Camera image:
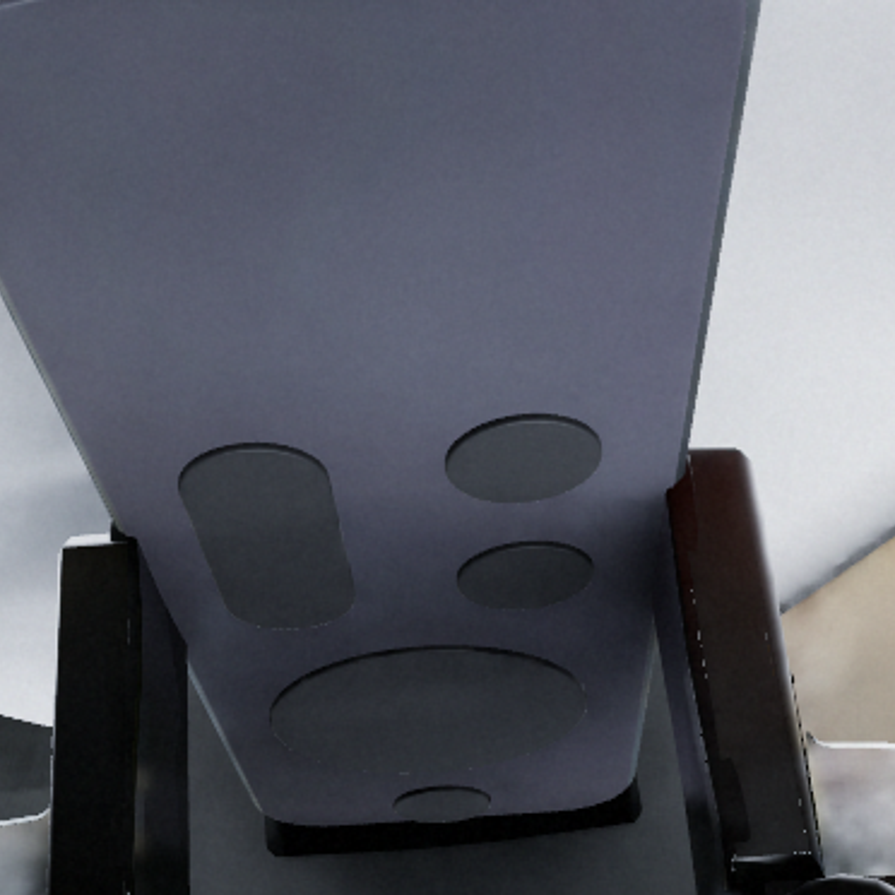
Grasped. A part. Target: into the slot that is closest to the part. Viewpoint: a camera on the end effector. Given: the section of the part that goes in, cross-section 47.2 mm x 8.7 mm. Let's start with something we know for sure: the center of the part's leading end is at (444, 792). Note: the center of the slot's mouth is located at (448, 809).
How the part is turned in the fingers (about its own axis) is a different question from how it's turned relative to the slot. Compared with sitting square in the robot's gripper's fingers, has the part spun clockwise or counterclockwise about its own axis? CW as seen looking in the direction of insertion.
clockwise
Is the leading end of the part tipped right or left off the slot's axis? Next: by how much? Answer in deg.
0°
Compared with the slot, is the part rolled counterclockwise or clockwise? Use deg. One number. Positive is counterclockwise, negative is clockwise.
-2
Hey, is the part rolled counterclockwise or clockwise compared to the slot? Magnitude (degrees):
2° clockwise
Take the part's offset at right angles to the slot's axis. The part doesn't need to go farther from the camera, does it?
No, it doesn't.
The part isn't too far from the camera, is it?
Yes, it is.
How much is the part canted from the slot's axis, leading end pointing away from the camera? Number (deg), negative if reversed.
6
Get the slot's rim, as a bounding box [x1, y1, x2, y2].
[263, 756, 641, 856]
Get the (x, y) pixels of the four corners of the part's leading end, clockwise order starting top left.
(297, 774), (591, 752), (596, 811), (298, 831)
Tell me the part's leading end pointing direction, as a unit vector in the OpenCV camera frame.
[0.17, 0.35, 0.92]
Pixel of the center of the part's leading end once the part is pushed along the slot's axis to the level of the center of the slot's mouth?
(446, 805)
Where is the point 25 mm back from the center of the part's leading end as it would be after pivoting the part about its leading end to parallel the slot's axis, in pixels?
(428, 700)
